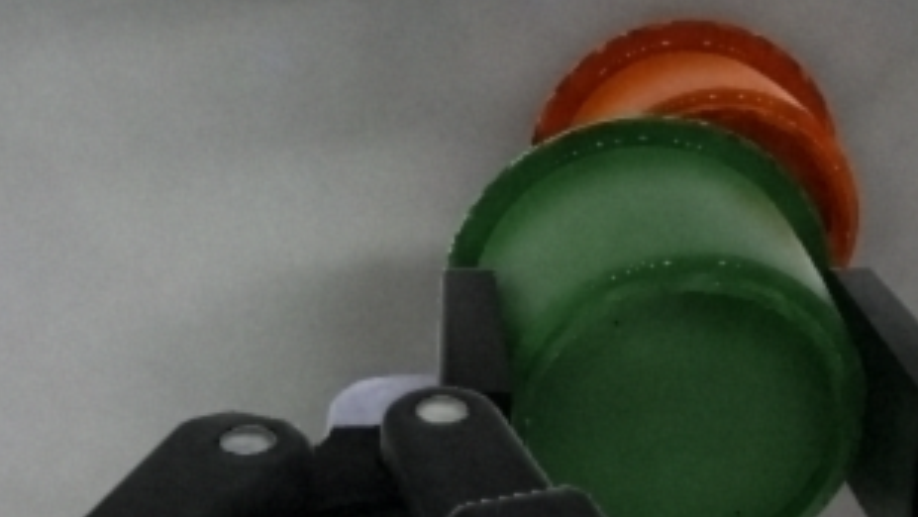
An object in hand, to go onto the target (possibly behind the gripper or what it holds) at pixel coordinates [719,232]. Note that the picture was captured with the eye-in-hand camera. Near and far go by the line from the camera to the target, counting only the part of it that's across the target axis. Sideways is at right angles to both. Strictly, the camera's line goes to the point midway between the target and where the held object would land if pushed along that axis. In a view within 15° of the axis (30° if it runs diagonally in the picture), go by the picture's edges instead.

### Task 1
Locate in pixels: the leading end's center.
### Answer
x=635, y=297
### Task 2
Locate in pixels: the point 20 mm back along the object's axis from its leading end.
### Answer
x=659, y=365
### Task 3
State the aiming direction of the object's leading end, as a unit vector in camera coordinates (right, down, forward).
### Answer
[0.01, -0.37, 0.93]
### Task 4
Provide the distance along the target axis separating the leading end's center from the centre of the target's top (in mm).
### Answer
4.6
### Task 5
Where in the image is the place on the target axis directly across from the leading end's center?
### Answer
x=726, y=242
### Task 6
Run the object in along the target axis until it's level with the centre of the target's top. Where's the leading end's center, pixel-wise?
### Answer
x=630, y=286
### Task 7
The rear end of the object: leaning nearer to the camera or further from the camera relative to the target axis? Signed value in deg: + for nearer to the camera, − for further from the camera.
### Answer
-4
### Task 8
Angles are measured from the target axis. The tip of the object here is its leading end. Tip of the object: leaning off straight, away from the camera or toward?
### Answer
Toward
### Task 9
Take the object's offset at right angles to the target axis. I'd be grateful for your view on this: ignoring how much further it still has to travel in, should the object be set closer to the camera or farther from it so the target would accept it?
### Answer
closer
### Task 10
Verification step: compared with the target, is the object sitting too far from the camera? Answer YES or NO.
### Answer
YES
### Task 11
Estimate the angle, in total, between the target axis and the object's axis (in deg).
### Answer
5
